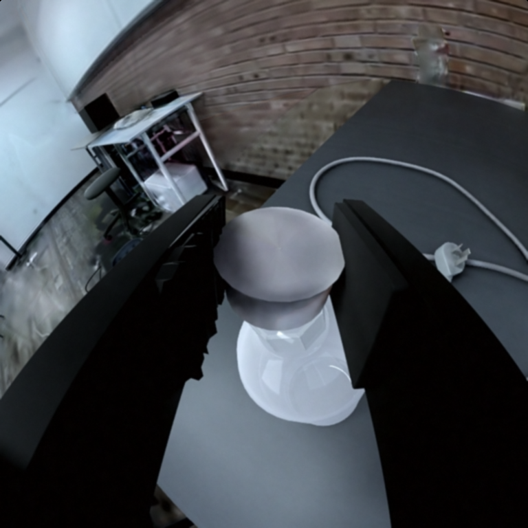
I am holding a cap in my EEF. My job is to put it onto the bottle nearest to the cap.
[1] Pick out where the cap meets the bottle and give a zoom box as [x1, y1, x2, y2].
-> [190, 220, 360, 390]
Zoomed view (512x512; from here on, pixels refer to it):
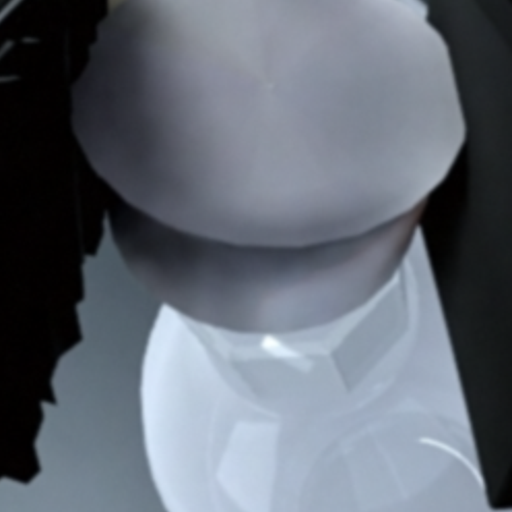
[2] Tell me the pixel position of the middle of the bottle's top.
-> [279, 247]
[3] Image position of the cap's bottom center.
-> [262, 195]
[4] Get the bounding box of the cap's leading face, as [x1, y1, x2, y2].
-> [107, 86, 416, 334]
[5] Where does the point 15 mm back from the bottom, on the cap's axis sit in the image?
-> [268, 90]
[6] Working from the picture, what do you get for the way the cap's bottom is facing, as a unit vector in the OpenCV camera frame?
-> [0.00, 0.67, 0.74]
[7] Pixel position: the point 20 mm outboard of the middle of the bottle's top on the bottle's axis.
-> [227, 135]
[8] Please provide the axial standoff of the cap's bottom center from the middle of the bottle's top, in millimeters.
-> 5.7 mm
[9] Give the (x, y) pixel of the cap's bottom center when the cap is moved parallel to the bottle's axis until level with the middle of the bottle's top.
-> [275, 223]
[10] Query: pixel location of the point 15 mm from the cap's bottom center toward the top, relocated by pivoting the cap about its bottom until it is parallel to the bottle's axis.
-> [220, 104]
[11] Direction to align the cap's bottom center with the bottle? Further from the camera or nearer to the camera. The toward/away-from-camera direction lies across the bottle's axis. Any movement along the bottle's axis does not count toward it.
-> nearer
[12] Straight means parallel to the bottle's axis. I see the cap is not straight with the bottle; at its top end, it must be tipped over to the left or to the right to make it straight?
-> It must be tipped to the left.
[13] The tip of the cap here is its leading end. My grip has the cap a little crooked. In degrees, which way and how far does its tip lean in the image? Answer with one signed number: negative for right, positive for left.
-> 17°
